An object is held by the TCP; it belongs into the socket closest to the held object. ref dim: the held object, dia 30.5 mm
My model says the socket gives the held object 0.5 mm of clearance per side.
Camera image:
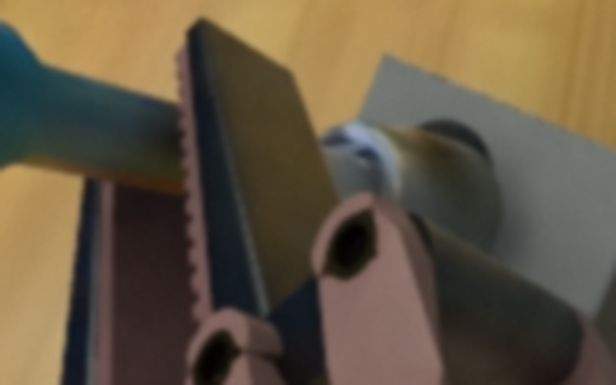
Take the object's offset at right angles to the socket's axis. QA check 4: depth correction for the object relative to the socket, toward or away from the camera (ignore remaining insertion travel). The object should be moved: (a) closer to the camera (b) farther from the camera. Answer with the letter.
b
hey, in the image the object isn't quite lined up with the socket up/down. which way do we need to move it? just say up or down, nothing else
up
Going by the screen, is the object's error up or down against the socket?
The error is down on the screen.
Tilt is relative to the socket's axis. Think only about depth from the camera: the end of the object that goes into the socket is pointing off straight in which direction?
Away from the camera
